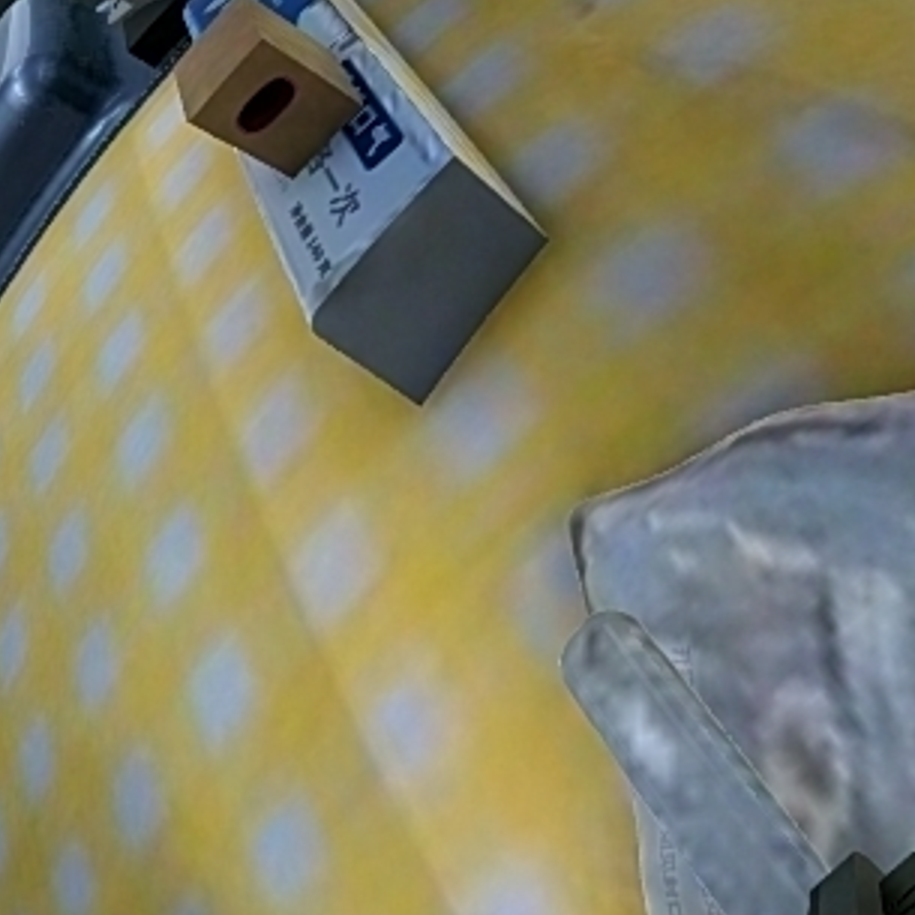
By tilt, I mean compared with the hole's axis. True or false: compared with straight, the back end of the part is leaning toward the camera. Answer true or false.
true
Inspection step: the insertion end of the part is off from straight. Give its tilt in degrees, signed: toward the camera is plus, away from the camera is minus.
-12°
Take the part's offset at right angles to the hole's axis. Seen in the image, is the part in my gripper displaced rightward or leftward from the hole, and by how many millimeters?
Rightward, 11 mm
